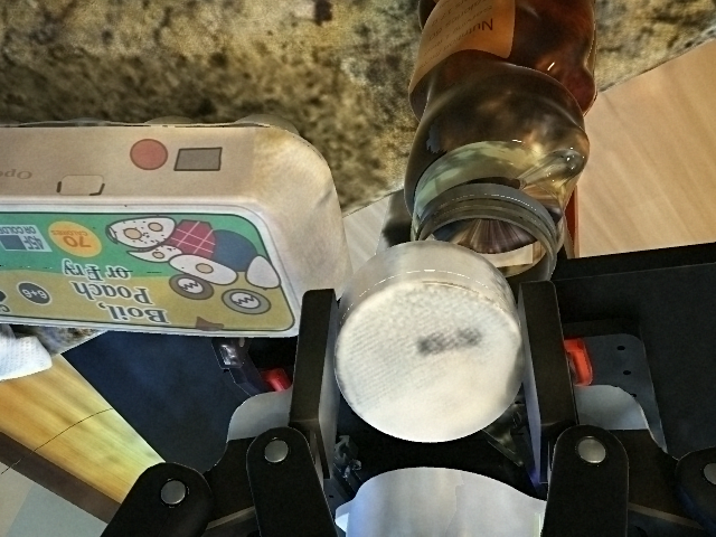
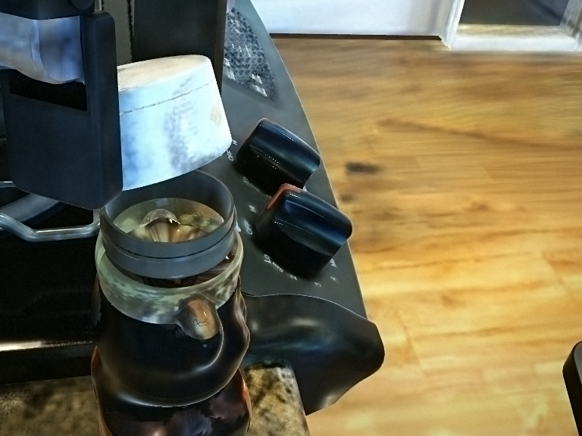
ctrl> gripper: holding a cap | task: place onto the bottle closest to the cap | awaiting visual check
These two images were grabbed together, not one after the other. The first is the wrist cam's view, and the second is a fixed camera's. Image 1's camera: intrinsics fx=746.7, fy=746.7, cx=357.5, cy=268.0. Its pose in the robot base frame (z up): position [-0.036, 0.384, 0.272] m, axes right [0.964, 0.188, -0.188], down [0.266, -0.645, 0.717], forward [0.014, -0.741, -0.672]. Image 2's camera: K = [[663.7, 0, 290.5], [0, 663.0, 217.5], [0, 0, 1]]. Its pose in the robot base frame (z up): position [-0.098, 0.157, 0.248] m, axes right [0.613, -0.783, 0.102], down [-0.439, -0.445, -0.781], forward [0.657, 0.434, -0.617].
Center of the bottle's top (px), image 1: (482, 265)
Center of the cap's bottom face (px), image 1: (426, 321)
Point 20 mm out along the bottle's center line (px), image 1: (476, 329)
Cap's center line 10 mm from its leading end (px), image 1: (427, 344)
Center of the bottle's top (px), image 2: (169, 201)
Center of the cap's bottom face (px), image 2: (142, 160)
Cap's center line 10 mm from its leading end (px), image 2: (130, 117)
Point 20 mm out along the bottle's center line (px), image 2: (168, 134)
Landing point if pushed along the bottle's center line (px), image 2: (145, 226)
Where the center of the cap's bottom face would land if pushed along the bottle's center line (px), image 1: (436, 262)

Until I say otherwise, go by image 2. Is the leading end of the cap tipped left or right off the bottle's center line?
Right

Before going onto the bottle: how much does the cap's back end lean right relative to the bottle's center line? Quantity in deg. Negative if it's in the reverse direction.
-13

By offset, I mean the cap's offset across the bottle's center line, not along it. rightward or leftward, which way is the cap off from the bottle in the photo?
leftward

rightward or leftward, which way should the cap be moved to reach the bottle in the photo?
rightward

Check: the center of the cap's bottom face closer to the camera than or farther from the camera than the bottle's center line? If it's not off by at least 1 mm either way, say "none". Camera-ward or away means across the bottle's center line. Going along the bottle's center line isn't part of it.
Closer

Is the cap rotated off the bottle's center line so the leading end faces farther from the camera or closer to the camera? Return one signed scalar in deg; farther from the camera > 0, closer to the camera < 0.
-19

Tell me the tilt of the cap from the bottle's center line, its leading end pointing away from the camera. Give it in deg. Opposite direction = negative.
-19
